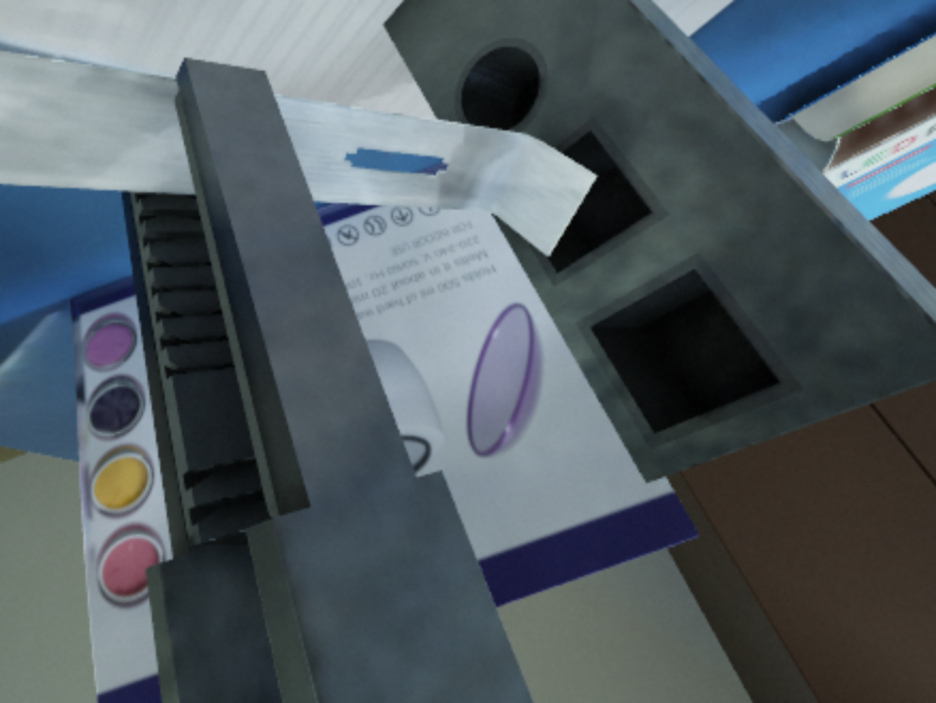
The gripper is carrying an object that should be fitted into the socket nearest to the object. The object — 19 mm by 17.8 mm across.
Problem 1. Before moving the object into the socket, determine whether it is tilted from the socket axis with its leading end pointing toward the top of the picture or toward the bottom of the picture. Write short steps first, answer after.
Leading end at (539, 194)
50 mm back along its center line: (348, 178)
If it were straight, that would be at (372, 152)
The difference has a component of 31.1 px toward the bottom of the picture
At about 6.11 px/mm, that's 31.1 / 6.11 = 5.1 mm
Its back end leans asin(5.1 / 50) = 6° that way, so its leading end points toward the top of the picture
So: up

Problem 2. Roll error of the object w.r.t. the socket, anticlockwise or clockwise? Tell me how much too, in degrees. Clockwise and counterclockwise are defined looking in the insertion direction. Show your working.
Across its leading end, its midline runs from (518, 231) to (562, 154)
Matched to the socket, that would run from (509, 220) to (573, 165)
So it's rolled about 21° anticlockwise
So: anticlockwise, 21°

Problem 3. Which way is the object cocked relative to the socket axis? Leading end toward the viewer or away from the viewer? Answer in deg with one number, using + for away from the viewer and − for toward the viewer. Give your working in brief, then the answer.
If it were straight, the object would be seen about 31° from end-on
It's seen about 36° from end-on
Its back end leans 36 - 31 = 5° away from the viewer, so its leading end points toward the viewer
So: -5

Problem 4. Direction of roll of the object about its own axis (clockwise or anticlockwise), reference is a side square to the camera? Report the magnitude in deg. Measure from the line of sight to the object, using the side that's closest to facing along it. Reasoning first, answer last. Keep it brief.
Across its leading end, its midline runs from (518, 231) to (562, 154)
Square to the camera, that would run from (535, 239) to (544, 148)
So it's rolled about 27° clockwise
So: clockwise, 27°

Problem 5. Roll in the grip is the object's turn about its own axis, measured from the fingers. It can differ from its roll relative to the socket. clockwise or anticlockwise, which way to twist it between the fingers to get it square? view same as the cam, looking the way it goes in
clockwise

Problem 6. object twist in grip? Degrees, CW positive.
-26°
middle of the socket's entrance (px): (573, 202)
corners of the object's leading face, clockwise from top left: (530, 134), (597, 175), (549, 255), (491, 209)
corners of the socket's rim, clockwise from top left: (509, 193), (590, 130), (652, 212), (557, 273)
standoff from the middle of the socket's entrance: 12.8 mm
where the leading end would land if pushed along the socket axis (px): (570, 201)
